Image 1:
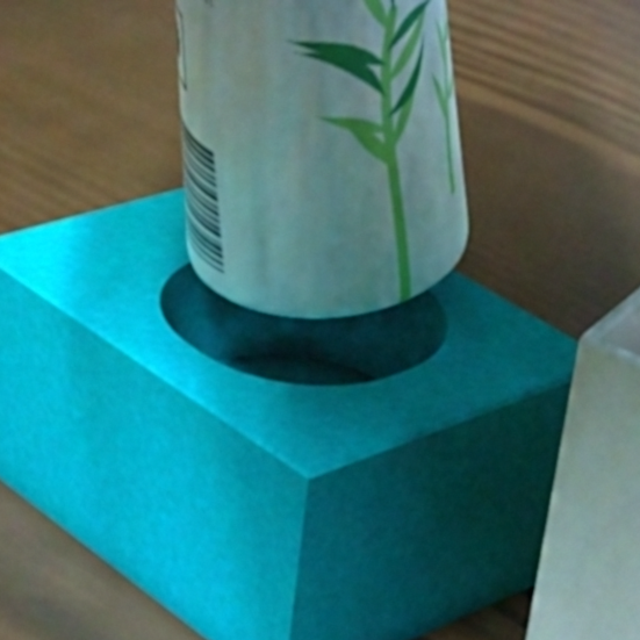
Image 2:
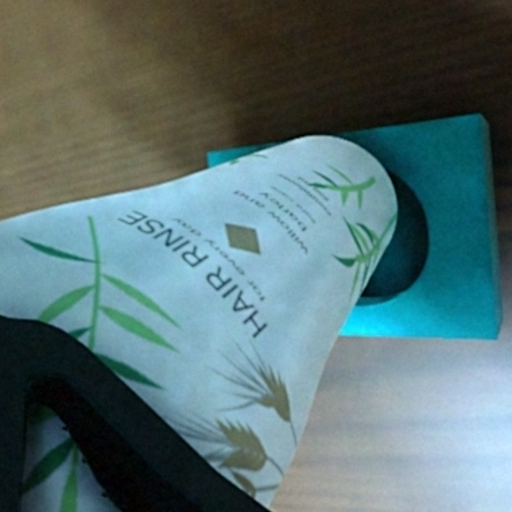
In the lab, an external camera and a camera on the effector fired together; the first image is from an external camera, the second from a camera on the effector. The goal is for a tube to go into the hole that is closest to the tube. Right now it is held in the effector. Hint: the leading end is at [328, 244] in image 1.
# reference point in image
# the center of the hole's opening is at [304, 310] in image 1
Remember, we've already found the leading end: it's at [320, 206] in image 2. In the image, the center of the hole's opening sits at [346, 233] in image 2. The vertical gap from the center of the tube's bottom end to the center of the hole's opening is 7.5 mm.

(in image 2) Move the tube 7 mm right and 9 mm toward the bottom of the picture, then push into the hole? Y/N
No. Swing the tube's rear end 11° toward the top of the picture, pivoting on its leading end. Then make that move, and slide it straight in.
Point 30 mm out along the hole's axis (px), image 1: [322, 150]
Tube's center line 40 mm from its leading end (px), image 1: [313, 37]
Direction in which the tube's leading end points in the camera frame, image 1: [0.05, 0.80, 0.60]
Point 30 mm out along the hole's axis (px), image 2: [323, 238]
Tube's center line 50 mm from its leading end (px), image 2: [268, 244]
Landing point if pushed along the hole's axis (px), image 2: [326, 206]
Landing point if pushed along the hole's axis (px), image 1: [323, 282]
